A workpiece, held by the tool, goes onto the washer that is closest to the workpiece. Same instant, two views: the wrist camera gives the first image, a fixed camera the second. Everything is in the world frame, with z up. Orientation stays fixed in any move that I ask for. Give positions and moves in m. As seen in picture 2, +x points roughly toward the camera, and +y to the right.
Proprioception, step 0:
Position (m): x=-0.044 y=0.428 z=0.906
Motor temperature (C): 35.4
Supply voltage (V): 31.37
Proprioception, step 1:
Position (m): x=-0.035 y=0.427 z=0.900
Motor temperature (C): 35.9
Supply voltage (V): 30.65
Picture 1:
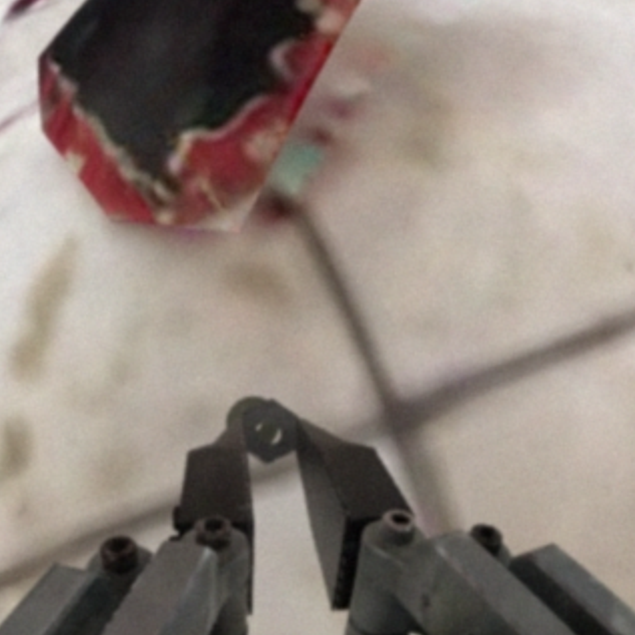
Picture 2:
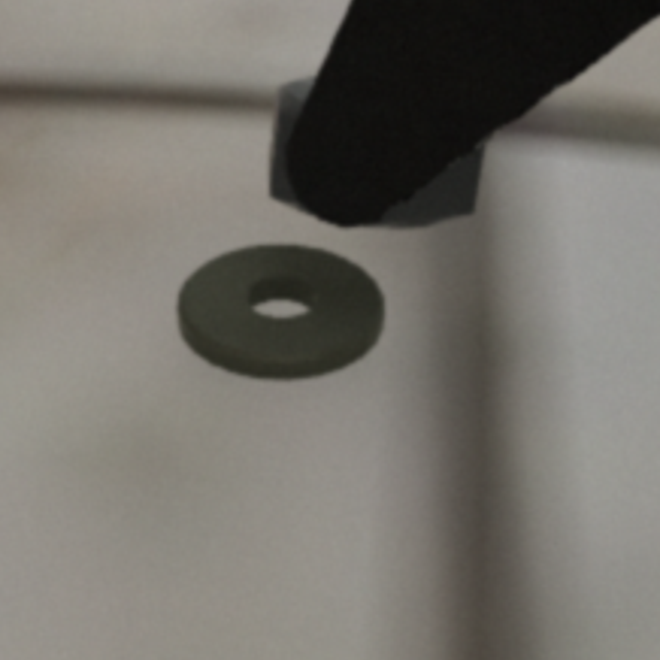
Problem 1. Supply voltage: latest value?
30.65 V
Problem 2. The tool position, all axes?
x=-0.035 y=0.427 z=0.900
